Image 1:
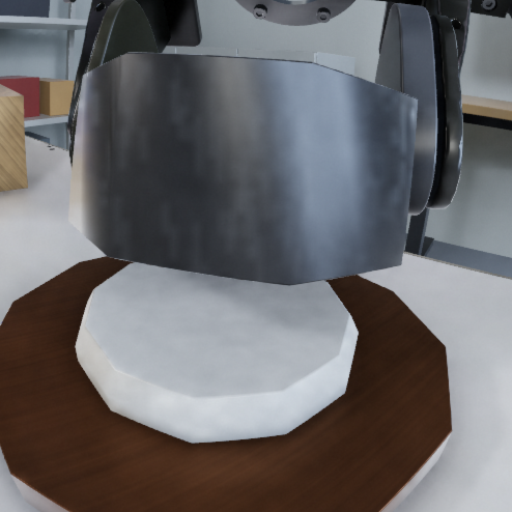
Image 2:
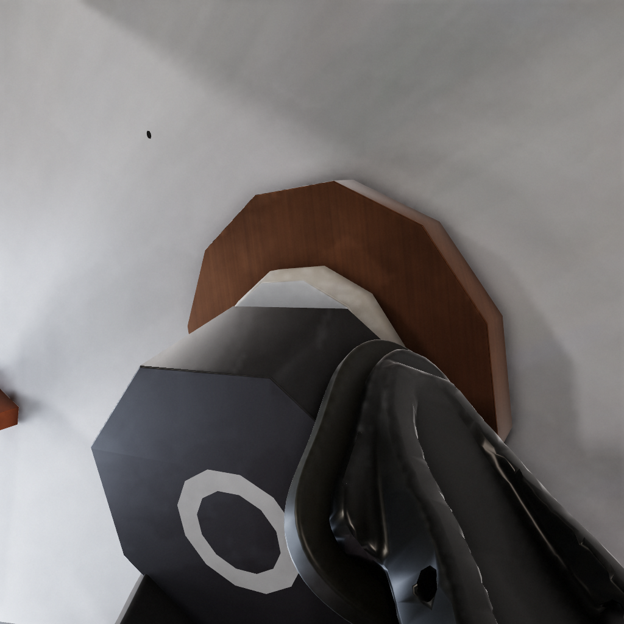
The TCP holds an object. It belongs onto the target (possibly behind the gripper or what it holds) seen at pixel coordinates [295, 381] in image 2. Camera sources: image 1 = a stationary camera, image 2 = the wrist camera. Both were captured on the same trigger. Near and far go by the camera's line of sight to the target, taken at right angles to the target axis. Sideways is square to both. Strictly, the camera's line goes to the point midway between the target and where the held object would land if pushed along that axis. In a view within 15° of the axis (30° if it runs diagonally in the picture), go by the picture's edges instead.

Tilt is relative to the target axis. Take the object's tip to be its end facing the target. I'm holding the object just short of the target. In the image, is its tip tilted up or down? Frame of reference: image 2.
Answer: Up

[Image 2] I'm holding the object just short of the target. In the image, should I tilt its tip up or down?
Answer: Down
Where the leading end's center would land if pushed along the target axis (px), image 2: [333, 432]
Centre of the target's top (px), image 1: [217, 305]
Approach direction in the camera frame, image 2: [0.60, -0.18, 0.78]
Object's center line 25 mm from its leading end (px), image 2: [247, 521]
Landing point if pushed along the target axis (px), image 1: [234, 270]

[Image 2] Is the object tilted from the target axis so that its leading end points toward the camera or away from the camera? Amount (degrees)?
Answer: Away, 3°

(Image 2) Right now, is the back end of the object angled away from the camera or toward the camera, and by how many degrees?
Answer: Toward the camera, 3 degrees
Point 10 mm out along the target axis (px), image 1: [218, 255]

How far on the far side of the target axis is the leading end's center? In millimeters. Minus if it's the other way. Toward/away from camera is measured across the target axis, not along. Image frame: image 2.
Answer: -3.5

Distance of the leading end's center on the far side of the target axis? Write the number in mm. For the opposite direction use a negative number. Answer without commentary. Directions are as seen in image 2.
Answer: -3.5
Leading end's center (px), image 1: [235, 236]
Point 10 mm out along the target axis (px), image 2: [265, 394]
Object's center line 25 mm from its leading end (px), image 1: [248, 109]
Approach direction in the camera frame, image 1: [-0.07, 0.98, 0.21]
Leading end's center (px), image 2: [311, 444]

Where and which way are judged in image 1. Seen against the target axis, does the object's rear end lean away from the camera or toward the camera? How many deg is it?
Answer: Away, 13°

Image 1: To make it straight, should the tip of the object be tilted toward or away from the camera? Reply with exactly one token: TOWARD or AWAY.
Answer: AWAY
